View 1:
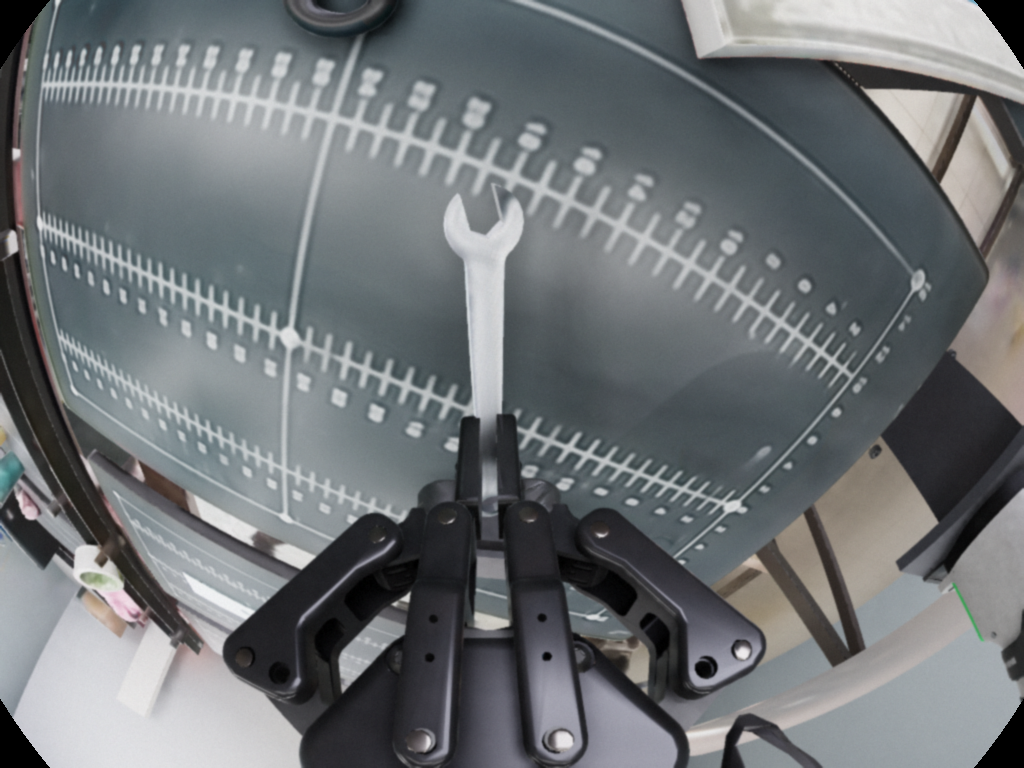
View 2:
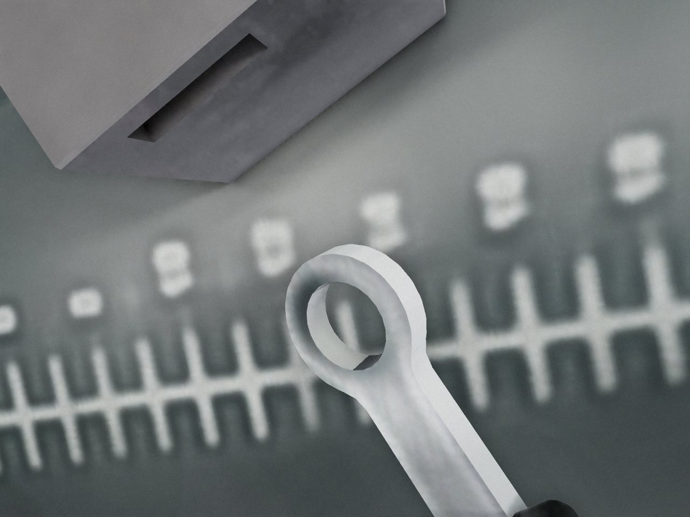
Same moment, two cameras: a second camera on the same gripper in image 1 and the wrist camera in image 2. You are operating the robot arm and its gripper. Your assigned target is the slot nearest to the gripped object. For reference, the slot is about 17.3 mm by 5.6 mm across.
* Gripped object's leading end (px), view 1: [490, 512]
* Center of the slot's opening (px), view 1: [490, 545]
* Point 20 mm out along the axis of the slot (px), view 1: [489, 520]
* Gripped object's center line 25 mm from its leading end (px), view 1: [489, 474]
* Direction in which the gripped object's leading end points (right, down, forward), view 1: [-0.01, 0.82, 0.57]
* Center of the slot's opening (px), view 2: [198, 92]
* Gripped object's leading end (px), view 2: [314, 257]
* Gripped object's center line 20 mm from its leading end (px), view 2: [413, 408]
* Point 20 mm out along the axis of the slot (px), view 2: [301, 243]
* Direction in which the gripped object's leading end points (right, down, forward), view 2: [-0.55, -0.83, 0.05]
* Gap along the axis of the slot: 21.9 mm
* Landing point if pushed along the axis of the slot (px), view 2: [205, 99]
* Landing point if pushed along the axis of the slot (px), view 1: [492, 541]

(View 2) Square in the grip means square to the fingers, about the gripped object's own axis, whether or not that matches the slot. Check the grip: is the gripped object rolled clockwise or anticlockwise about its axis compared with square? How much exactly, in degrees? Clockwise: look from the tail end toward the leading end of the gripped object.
13.9° anticlockwise

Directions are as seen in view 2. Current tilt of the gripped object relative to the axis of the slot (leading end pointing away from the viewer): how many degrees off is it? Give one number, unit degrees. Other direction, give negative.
0.8

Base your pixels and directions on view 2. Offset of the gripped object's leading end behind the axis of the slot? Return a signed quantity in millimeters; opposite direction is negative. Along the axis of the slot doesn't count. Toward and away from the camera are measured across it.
2.7

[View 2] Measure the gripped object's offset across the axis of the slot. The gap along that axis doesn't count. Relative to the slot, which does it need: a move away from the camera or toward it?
toward

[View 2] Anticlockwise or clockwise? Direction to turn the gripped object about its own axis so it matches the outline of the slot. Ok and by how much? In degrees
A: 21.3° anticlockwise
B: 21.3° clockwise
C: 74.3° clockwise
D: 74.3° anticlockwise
B

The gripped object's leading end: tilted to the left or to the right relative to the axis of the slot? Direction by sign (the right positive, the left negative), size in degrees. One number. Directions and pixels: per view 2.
1.1
